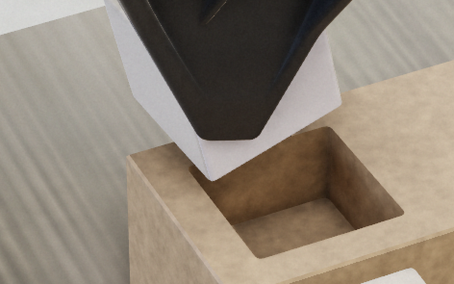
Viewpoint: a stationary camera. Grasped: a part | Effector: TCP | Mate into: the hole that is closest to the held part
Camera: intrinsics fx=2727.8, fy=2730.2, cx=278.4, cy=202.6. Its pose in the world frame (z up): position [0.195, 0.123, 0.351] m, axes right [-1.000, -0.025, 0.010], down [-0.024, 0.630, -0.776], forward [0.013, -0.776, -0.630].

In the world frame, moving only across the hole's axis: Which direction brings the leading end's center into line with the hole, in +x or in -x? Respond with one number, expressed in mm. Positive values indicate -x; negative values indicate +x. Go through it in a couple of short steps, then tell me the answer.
Move right ≈ 11.0 mm, along [-1.00, -0.02, 0.00]
Move away from the camera ≈ -16.5 mm, along [0.02, -1.00, 0.00]
x: 11.0 × -1.0 + -16.5 × 0.02 = -11.3 mm
So: +11.3
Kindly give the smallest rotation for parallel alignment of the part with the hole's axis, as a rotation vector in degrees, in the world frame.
[11, -10, 0]
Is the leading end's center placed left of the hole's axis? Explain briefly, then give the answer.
Leading end at (236, 99), hole at (295, 190)
Gap along the axis ≈ 8.4 mm
Pushed straight in, it lands at (236, 135)
Its miss has a component of 59.2 px left
Scale that way ≈ 5.37 px/mm
Offset = 59.2 / 5.37 = 11.0 mm
So: yes
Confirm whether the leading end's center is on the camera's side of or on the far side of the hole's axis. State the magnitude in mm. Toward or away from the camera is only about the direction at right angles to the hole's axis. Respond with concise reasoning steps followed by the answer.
Leading end at (236, 99), hole at (295, 190)
Gap along the axis ≈ 8.4 mm
Pushed straight in, it lands at (236, 135)
Its miss has a component of 54.9 px away from the camera
Scale that way ≈ 3.33 px/mm
Offset = 54.9 / 3.33 = 16.5 mm
So: 16.5 mm to the far side
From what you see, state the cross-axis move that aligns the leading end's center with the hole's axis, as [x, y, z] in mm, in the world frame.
[-11.4, 16.2, 0.0]
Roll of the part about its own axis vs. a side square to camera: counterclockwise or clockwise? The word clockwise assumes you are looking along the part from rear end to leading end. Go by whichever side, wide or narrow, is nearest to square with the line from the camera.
counterclockwise
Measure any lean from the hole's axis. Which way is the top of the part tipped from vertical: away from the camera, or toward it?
toward
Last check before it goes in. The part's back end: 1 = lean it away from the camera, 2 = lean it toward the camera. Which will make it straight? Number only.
1
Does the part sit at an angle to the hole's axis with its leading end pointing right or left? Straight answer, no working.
right
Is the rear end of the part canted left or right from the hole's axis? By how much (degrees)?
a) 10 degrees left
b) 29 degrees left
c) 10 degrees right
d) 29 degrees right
a
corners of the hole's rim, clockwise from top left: (186, 167), (331, 124), (406, 214), (257, 261)
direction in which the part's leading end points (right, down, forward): [0.17, 0.63, 0.76]
